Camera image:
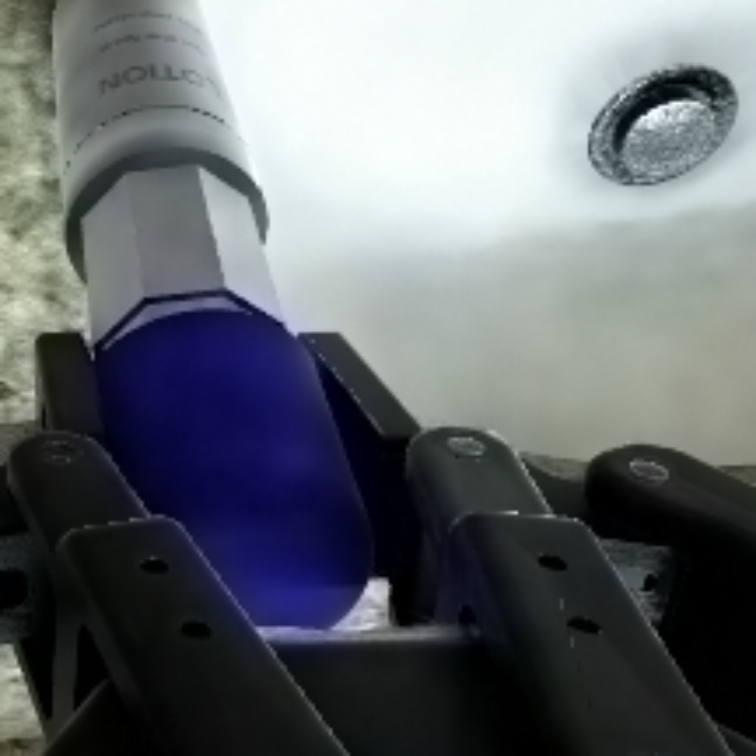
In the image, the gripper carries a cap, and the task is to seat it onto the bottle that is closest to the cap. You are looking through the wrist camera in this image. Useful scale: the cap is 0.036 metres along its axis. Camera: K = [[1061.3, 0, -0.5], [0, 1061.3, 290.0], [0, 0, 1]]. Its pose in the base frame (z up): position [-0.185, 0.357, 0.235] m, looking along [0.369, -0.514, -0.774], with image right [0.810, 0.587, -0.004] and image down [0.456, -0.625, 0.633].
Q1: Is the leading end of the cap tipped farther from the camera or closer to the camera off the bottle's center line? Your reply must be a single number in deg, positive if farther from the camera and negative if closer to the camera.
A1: 1

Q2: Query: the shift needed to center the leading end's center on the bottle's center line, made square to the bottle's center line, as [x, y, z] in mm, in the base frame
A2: [-3.7, 3.0, 0.0]

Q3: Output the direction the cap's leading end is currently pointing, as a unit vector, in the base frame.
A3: [0.00, -0.02, -1.00]

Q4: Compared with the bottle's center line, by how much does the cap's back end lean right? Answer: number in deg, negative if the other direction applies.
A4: 1

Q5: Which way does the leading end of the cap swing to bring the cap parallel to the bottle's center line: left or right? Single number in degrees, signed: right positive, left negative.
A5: 1

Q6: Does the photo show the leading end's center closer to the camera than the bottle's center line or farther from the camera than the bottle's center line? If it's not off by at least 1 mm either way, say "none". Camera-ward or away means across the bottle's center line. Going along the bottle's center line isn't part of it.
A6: Farther

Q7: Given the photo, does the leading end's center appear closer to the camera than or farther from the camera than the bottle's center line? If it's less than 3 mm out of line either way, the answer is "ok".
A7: Farther

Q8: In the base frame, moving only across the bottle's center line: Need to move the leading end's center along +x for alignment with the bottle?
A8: No
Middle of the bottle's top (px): (189, 365)
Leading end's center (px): (197, 401)
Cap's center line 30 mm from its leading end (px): (234, 564)
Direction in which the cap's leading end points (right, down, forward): [-0.01, -0.62, 0.78]
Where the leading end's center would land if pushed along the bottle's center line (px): (194, 387)
